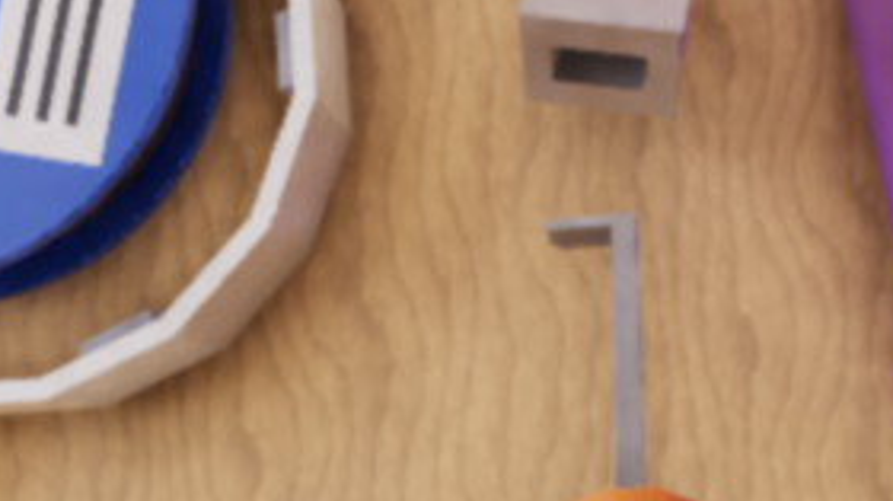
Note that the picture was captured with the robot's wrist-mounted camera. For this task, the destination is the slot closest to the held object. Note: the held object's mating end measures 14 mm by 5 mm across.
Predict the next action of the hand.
Swing the held object's rear end 9 degrees left, pivoting on its leading end. Twist it 5 degrees clockwise, as seen from its rear end. Move the held object 4.1 mm left and 1.7 mm to the near side. Then guide it straight in.
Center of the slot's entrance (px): [598, 69]
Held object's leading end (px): [591, 225]
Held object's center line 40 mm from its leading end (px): [593, 450]
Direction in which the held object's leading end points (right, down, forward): [-0.03, -0.85, 0.52]
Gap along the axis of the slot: 32.2 mm
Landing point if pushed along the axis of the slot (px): [620, 81]
